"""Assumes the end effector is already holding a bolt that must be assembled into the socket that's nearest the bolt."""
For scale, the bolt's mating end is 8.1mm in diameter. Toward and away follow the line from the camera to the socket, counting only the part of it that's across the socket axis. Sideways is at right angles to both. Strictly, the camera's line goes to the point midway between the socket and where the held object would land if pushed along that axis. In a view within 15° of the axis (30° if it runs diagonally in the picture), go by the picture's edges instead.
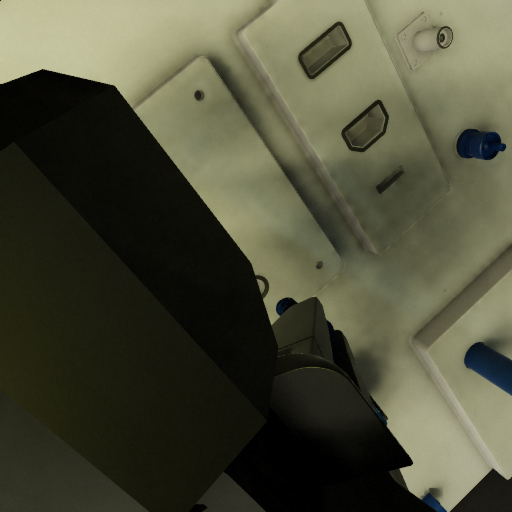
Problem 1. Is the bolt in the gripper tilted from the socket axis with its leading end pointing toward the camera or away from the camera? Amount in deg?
6° away
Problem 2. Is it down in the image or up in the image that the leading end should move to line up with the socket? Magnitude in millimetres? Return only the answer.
3.0 mm down
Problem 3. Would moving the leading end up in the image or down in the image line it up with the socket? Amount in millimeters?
3.0 mm down
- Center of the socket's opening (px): (255, 288)
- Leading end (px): (285, 306)
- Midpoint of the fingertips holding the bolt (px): (312, 319)
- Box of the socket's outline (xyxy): [246, 279, 265, 298]
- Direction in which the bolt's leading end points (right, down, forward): [-0.30, -0.24, 0.92]
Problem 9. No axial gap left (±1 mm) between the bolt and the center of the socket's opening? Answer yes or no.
No
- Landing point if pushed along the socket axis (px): (257, 280)
